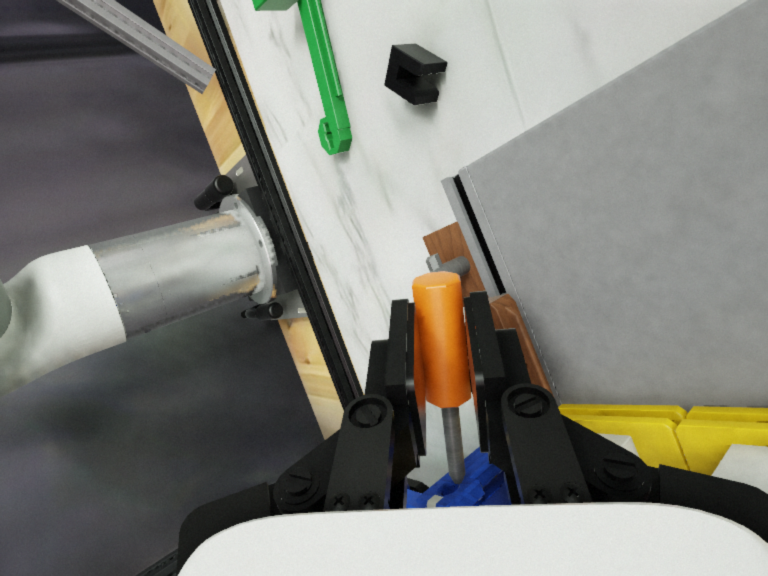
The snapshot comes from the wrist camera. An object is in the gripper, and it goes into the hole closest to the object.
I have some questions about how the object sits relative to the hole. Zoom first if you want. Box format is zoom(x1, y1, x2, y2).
zoom(380, 410, 500, 530)
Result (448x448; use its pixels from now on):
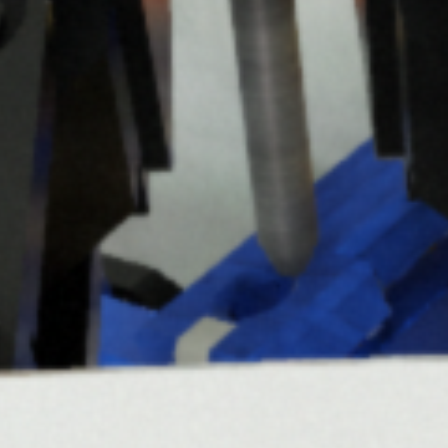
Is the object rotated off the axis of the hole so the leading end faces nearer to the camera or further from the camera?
further
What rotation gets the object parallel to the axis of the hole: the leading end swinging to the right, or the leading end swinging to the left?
right
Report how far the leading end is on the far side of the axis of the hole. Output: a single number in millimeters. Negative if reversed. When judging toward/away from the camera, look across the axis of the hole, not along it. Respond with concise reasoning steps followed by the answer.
Leading end at (291, 269), hole at (255, 292)
Gap along the axis ≈ 2.9 mm
Pushed straight in, it lands at (302, 296)
Its miss has a component of 22.1 px nearer to the camera
Scale that way ≈ 5.02 px/mm
Offset = 22.1 / 5.02 = 4.4 mm
Answer: -4.4
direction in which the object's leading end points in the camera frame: [0.14, 0.94, 0.30]
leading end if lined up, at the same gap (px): (244, 265)
